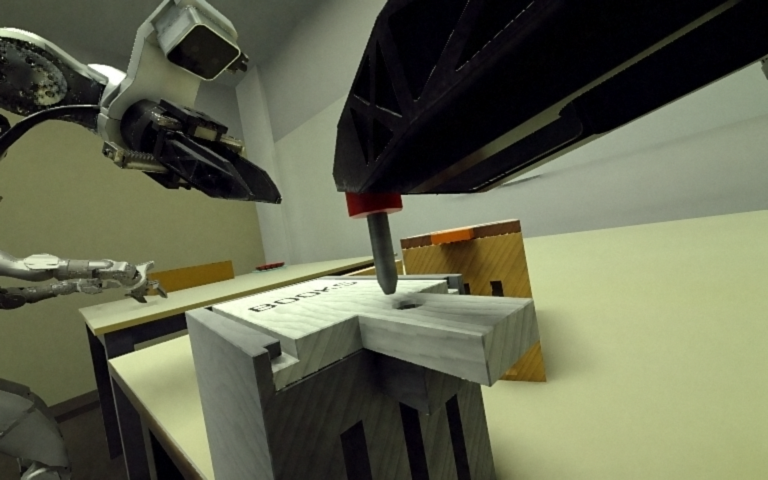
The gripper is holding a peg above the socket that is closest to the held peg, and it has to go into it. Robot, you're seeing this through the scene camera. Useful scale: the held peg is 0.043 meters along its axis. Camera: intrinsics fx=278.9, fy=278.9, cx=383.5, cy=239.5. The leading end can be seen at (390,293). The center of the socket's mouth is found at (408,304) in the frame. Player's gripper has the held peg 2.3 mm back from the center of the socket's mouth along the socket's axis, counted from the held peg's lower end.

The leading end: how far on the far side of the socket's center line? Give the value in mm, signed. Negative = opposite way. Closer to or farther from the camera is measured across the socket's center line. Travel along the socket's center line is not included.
5.7
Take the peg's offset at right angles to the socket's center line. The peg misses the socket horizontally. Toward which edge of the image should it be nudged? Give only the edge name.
right
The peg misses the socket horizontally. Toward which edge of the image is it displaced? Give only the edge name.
left
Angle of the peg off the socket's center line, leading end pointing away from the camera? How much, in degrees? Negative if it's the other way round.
-1
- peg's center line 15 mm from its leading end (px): (381,241)
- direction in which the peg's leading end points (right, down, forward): [0.17, 0.99, -0.02]
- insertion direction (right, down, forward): [0.17, 0.99, 0.01]
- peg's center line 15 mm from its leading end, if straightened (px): (381,241)
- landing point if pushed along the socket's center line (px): (391,301)
